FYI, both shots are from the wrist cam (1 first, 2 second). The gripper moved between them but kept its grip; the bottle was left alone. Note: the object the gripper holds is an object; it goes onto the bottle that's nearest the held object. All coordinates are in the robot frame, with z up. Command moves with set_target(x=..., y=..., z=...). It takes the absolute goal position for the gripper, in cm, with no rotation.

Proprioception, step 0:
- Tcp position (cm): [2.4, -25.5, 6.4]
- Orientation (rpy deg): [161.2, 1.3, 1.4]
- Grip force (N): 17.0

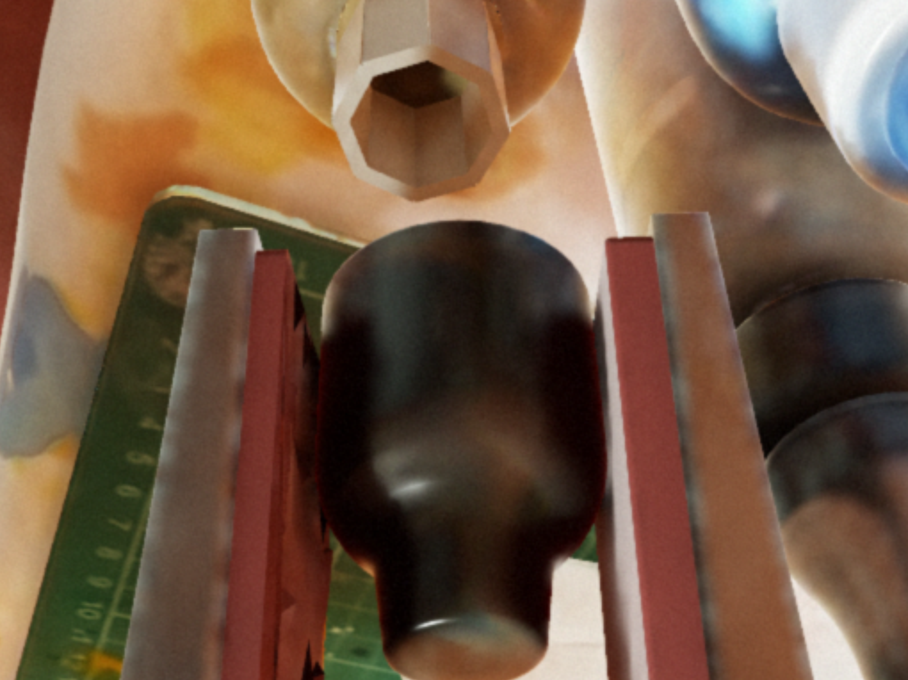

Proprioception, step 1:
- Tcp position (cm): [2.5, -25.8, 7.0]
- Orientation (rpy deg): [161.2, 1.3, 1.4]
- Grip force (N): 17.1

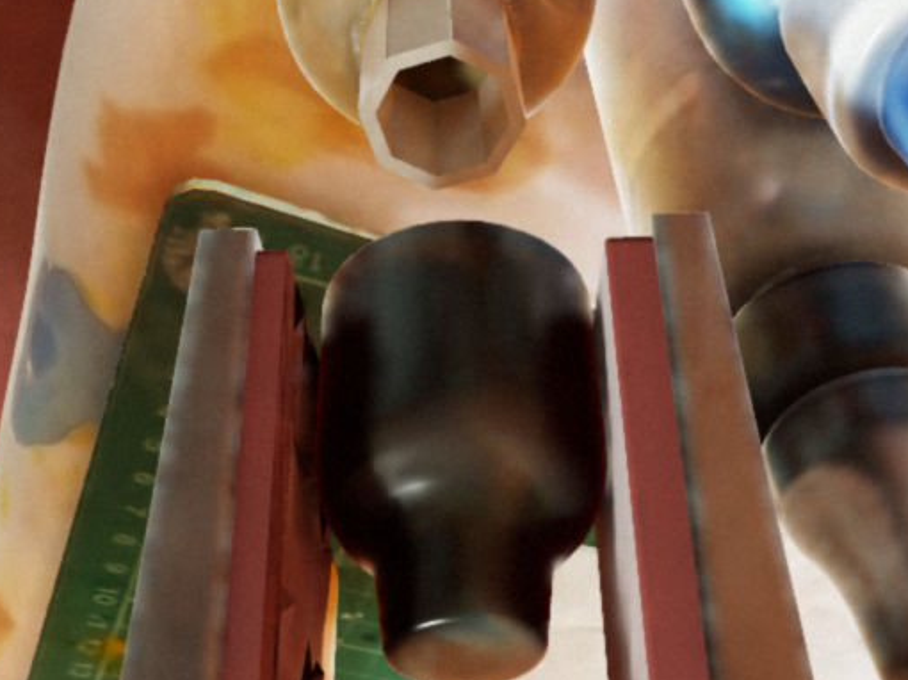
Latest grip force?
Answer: 17.1 N
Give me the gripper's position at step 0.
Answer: [2.4, -25.5, 6.4]
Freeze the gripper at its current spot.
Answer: set_target(x=2.5, y=-25.8, z=7.0)
